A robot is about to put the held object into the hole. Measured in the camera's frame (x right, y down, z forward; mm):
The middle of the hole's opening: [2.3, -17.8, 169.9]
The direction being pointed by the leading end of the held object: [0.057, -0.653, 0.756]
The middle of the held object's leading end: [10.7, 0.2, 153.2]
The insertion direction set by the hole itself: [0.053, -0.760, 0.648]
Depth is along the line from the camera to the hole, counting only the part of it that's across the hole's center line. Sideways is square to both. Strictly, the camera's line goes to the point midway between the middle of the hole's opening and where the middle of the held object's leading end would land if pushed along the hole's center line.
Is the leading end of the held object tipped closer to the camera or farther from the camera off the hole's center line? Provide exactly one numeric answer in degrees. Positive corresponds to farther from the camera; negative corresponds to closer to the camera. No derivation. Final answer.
+9
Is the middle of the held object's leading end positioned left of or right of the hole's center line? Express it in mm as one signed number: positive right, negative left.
+10
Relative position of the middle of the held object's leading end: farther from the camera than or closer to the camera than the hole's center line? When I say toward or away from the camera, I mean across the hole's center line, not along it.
Closer
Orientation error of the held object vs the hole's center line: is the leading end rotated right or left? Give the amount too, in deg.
0 deg
